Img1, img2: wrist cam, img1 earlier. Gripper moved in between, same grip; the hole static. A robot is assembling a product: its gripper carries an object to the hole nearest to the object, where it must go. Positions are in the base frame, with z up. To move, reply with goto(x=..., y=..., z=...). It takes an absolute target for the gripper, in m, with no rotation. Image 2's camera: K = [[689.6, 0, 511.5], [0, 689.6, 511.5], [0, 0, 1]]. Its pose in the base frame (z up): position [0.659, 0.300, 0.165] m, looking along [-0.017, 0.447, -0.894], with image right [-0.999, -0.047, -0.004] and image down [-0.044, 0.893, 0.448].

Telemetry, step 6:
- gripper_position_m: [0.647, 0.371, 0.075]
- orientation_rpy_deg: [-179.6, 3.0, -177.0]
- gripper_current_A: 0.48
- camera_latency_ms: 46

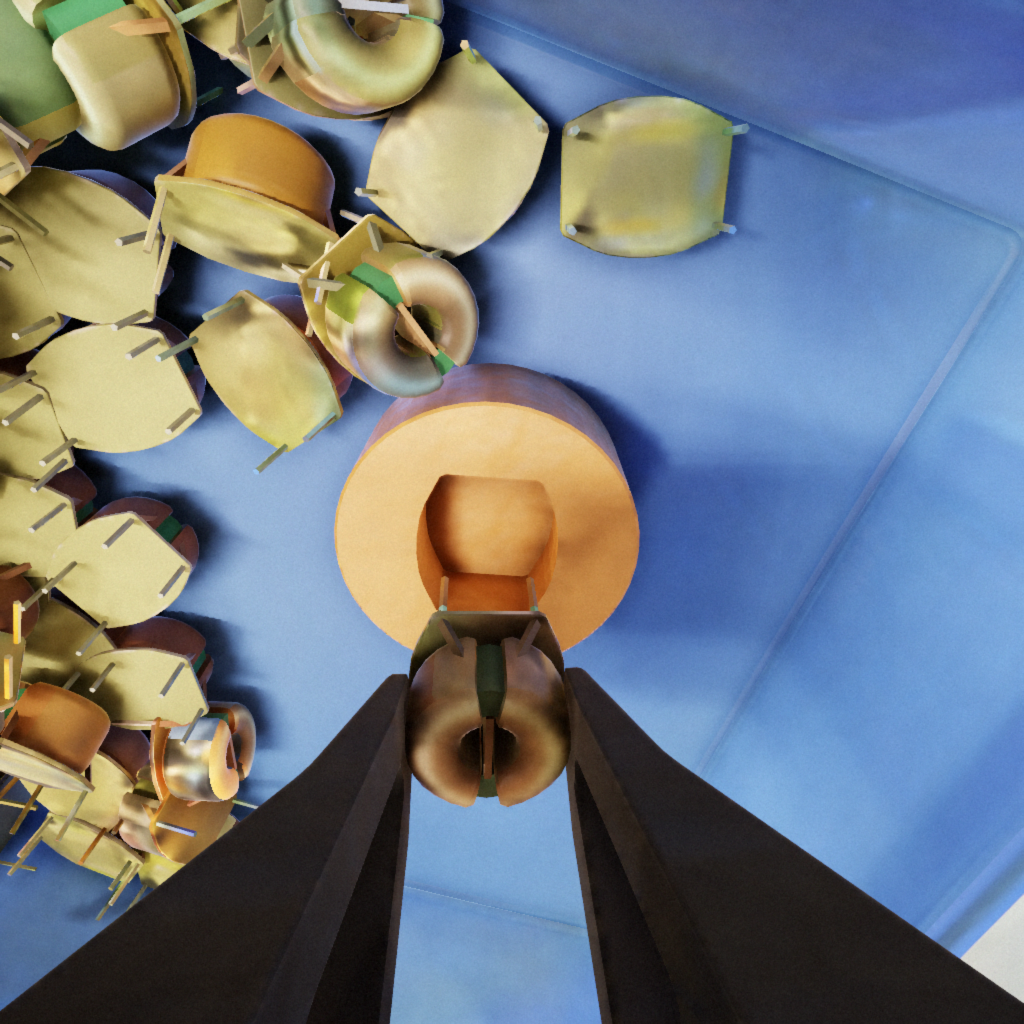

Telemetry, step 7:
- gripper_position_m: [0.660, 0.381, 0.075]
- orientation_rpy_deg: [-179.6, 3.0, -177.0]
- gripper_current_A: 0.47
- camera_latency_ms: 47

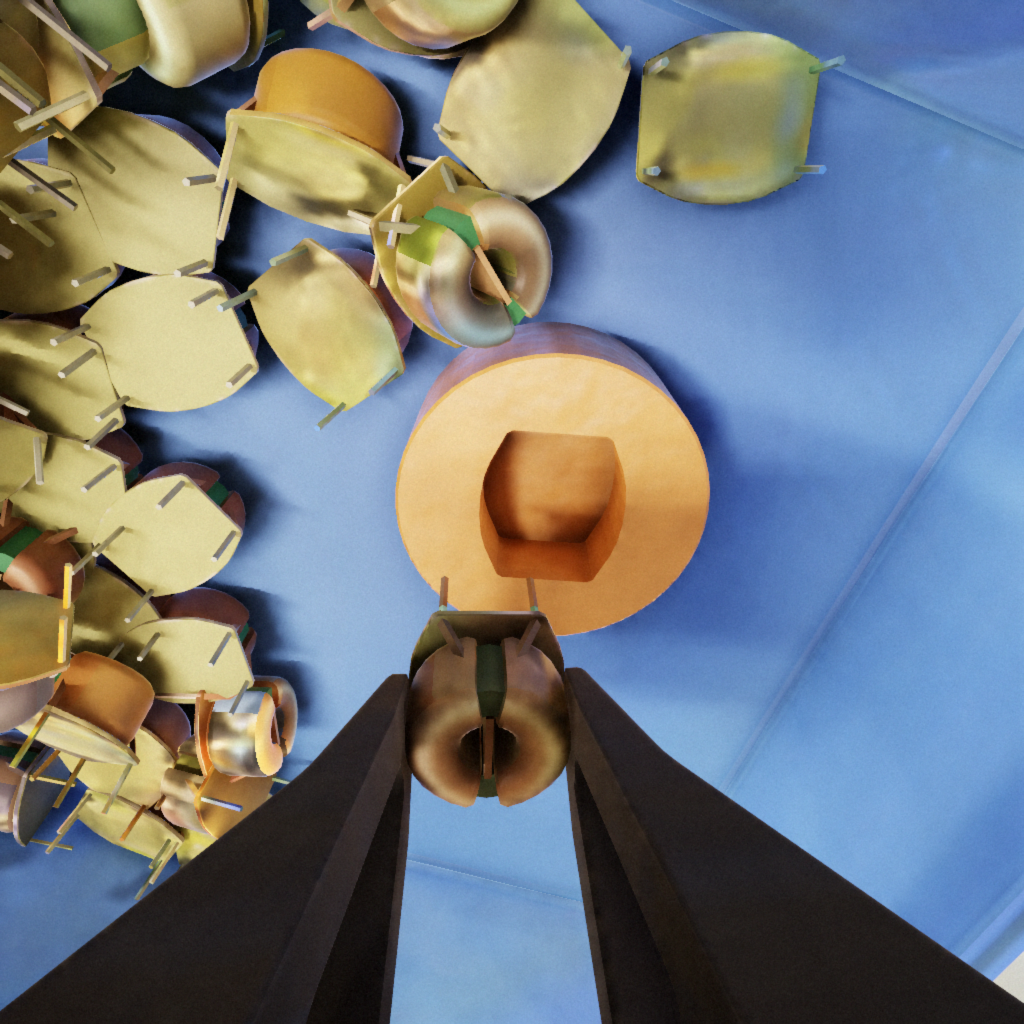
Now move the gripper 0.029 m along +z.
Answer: goto(x=0.660, y=0.381, z=0.104)
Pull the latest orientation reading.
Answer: [-179.6, 3.0, -177.0]
